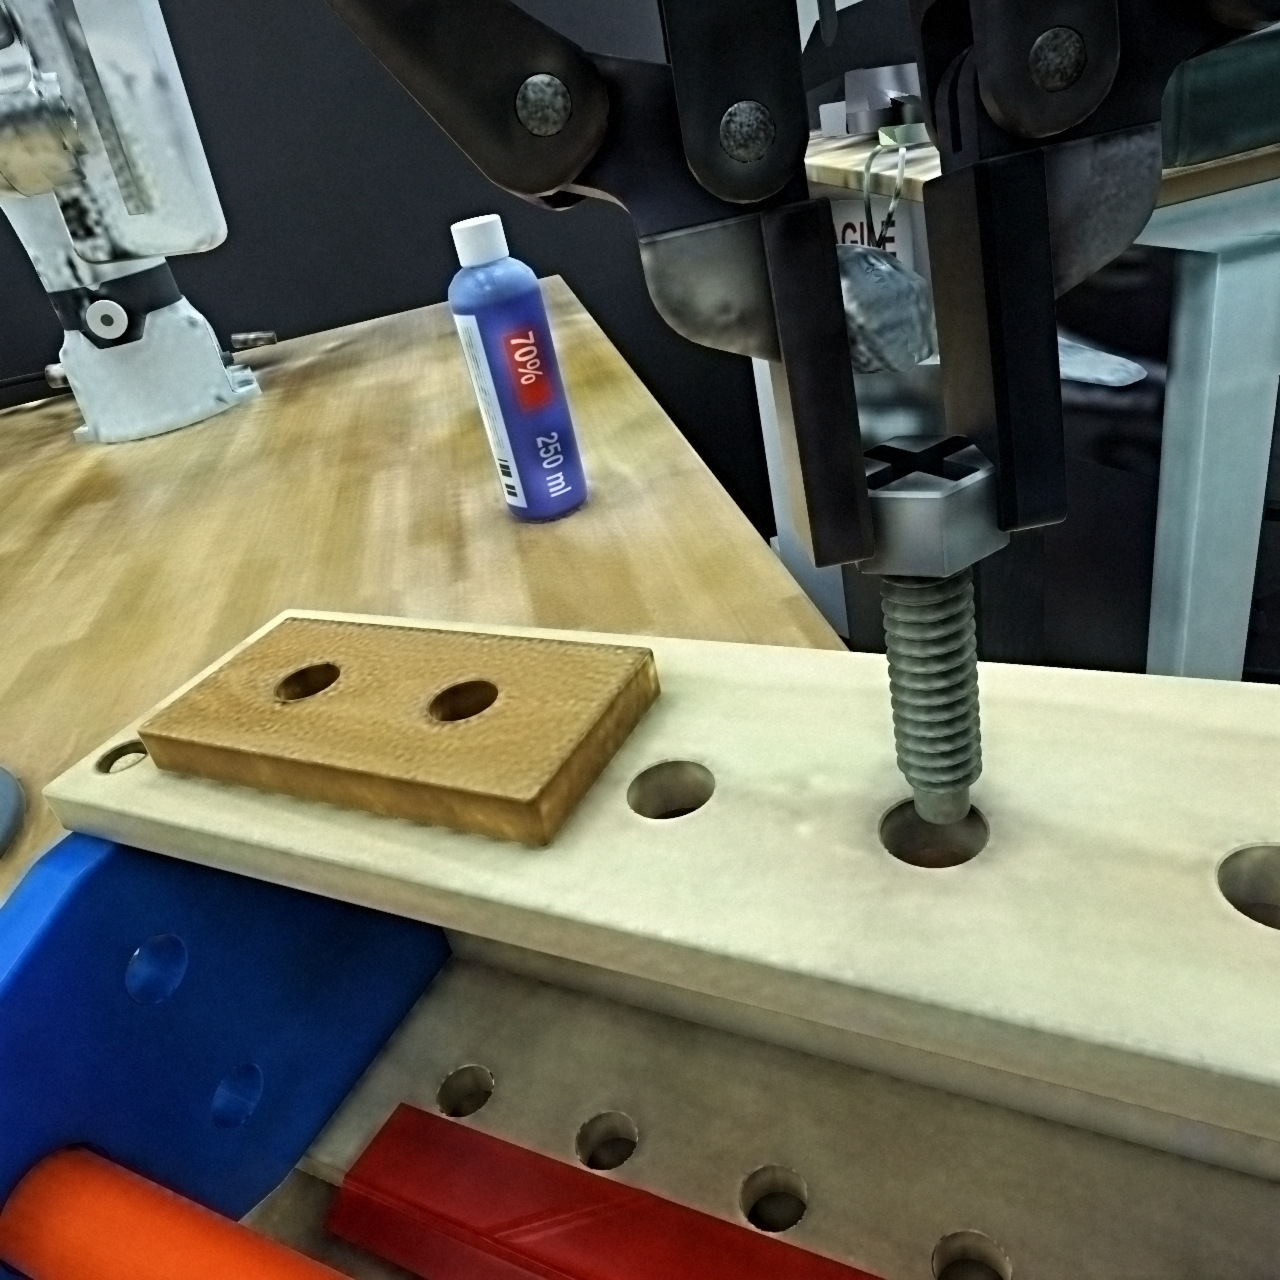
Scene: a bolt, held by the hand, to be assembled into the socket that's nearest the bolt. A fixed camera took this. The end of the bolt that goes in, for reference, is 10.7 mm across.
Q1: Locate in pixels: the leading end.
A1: (942, 808)
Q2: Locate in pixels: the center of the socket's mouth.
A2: (932, 829)
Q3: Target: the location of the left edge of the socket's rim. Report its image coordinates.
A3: (879, 830)
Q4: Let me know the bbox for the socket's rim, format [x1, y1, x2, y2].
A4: [880, 795, 987, 866]
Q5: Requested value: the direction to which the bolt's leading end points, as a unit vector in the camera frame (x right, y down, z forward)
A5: [0.20, 0.85, 0.48]
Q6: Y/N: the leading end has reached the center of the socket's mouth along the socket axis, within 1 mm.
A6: yes
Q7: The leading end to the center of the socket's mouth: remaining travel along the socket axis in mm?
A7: 0.4 mm
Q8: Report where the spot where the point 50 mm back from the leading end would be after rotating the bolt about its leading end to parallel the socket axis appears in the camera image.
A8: (922, 472)
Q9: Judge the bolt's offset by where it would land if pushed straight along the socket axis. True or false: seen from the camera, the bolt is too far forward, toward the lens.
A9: False
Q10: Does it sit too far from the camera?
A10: Yes.
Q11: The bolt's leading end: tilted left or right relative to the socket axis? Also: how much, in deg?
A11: right, 1°
